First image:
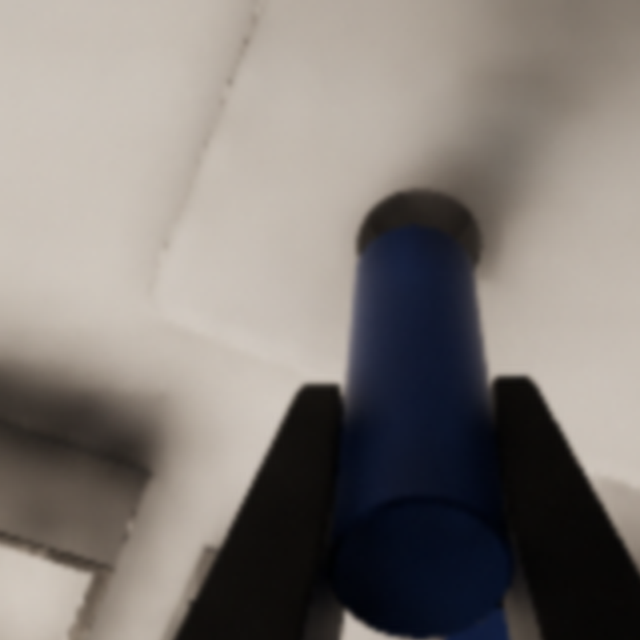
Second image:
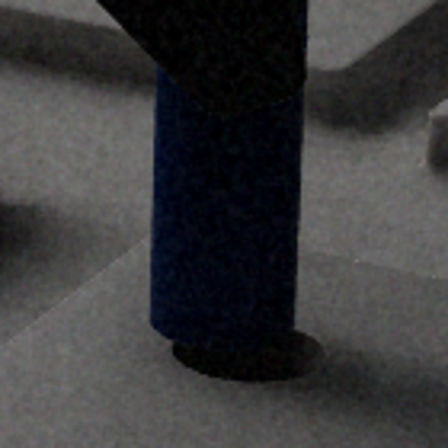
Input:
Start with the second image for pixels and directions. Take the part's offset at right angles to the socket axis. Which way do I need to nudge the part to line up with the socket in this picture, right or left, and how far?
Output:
Right, 3.2 mm
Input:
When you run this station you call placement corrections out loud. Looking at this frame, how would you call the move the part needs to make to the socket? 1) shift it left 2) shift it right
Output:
2
